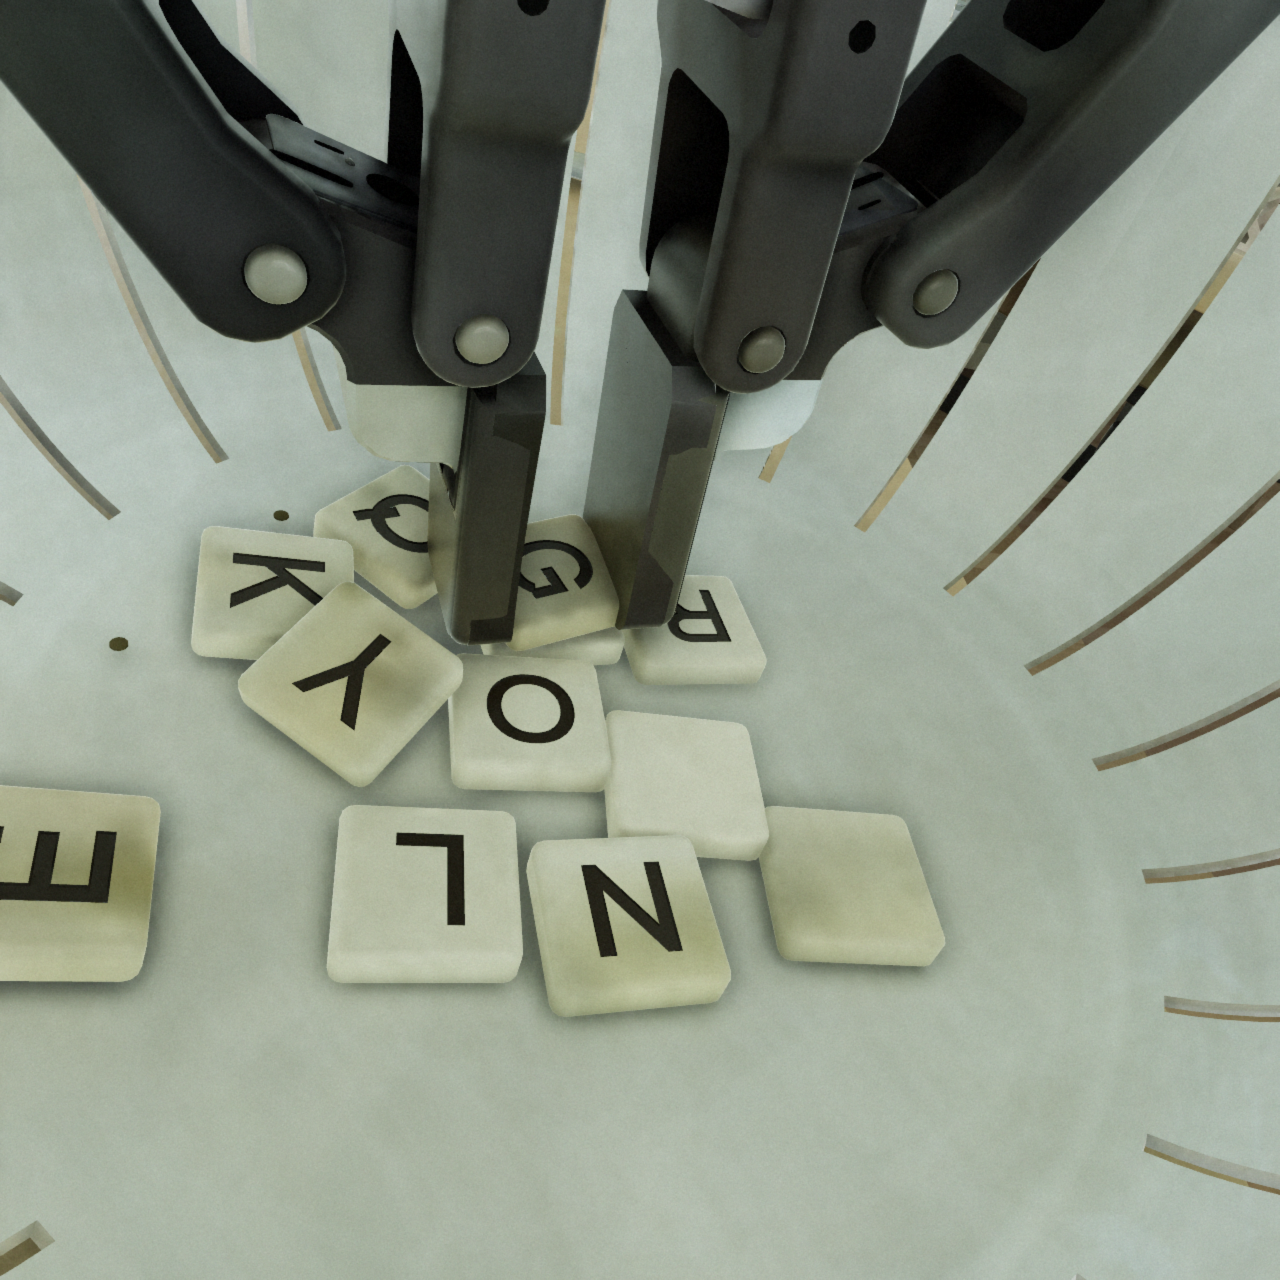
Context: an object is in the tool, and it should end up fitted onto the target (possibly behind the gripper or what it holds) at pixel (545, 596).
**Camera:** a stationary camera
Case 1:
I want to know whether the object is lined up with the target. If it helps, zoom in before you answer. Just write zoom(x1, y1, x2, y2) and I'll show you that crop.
zoom(410, 440, 720, 750)
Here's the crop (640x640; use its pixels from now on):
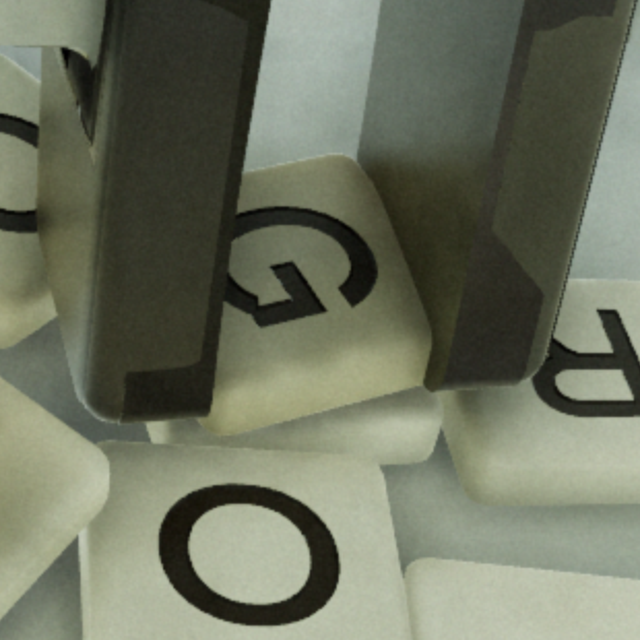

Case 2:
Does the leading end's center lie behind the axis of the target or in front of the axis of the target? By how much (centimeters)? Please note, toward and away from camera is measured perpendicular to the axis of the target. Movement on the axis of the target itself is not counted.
in front, 0.05 cm

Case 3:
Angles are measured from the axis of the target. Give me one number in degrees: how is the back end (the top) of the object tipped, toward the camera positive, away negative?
+3°

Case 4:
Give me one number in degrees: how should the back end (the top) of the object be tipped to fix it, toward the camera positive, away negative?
-3°

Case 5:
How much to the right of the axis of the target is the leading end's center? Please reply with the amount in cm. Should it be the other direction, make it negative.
-0.02

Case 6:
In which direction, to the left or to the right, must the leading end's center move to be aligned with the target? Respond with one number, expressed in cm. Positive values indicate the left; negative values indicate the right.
-0.02

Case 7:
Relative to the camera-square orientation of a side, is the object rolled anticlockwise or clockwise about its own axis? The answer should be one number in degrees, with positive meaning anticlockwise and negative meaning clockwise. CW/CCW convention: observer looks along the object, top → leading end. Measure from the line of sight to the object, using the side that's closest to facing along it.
33

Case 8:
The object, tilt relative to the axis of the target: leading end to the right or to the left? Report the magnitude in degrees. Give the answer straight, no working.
right, 3 degrees

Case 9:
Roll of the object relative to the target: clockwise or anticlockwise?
anticlockwise

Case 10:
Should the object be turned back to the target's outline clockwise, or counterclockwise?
clockwise

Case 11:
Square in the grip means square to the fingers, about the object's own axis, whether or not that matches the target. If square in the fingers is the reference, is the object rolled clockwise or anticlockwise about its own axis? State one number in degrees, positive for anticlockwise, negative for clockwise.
13
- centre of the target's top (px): [279, 323]
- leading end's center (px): [279, 312]
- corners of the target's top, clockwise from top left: [109, 233], [374, 230], [454, 416], [170, 430]
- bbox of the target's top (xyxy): [109, 230, 454, 430]
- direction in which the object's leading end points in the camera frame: [-0.19, 0.69, 0.70]
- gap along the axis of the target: 0.13 cm
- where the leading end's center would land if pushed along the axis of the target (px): [275, 328]
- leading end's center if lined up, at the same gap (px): [282, 308]
